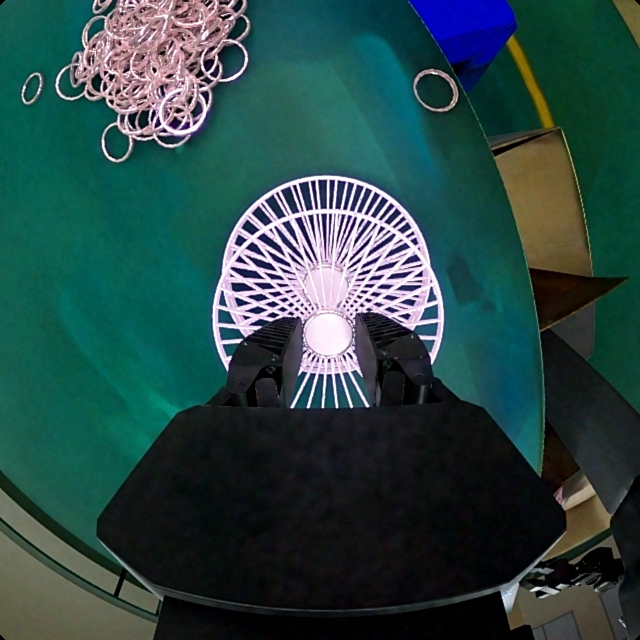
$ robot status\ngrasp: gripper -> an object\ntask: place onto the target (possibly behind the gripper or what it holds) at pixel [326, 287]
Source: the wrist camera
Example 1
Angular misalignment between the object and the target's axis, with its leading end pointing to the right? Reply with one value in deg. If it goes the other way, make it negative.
+0.1
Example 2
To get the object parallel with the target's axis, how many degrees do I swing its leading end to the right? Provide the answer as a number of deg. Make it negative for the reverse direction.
-0.1
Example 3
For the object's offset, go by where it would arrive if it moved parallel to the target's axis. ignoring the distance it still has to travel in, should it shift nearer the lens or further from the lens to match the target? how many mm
nearer the lens, 18.8 mm
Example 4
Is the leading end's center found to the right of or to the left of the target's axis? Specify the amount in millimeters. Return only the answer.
Right, 0.5 mm
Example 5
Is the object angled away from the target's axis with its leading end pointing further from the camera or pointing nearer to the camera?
Further
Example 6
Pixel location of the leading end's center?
[328, 327]
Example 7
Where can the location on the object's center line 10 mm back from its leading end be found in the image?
[328, 334]
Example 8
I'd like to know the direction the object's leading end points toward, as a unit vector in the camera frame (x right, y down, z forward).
[0.02, -0.35, 0.94]
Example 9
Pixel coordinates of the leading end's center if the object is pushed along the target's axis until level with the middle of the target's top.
[328, 314]
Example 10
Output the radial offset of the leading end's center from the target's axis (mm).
18.9 mm
